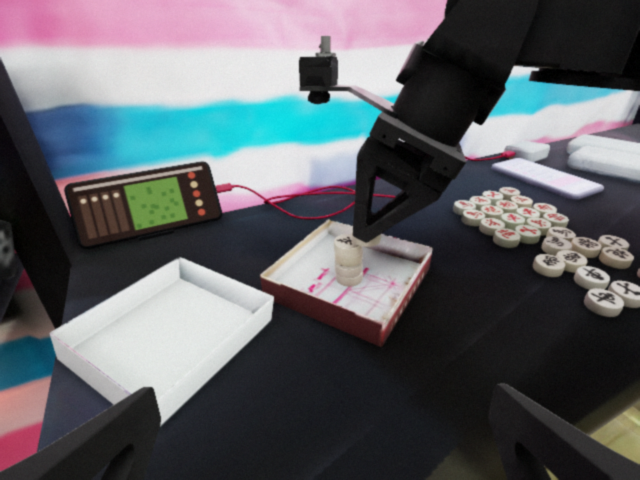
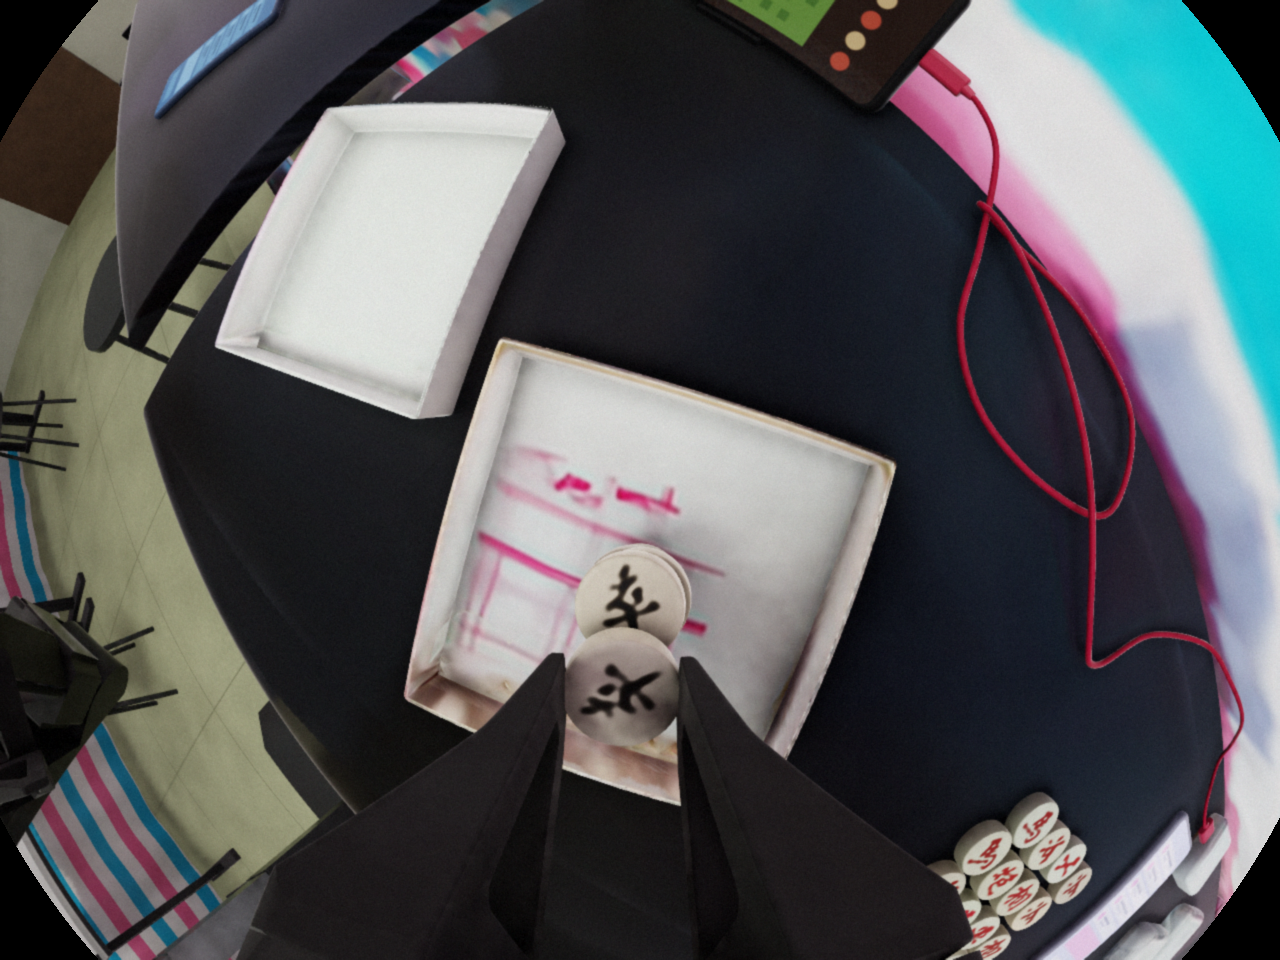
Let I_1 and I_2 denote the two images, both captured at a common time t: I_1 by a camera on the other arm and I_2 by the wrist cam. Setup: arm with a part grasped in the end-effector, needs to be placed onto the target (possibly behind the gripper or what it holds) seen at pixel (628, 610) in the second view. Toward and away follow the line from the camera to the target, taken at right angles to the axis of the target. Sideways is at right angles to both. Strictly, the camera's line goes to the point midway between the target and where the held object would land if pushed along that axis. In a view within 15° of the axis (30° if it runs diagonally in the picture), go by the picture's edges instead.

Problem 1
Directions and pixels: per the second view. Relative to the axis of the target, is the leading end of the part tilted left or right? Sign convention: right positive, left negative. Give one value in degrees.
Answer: -6.1

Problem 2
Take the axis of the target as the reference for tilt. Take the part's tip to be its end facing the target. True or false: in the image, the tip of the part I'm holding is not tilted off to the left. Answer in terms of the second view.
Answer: False

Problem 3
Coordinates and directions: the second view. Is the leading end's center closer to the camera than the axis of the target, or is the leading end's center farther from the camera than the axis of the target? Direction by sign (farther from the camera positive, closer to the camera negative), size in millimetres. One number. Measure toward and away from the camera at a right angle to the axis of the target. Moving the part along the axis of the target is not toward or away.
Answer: 15.5

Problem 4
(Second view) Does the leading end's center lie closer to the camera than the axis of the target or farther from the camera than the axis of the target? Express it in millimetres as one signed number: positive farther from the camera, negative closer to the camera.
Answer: 15.5
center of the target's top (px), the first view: [348, 240]
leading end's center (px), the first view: [365, 240]
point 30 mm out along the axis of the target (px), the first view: [348, 211]
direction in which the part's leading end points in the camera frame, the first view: [-0.01, 0.90, 0.43]
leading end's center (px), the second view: [622, 678]
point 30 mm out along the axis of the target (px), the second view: [608, 650]
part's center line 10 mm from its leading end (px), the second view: [621, 695]
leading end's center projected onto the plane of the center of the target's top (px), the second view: [624, 673]
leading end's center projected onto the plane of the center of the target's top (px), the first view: [365, 243]

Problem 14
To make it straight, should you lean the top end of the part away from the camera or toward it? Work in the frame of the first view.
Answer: toward

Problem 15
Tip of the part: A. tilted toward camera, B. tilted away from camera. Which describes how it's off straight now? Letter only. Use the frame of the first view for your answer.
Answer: A
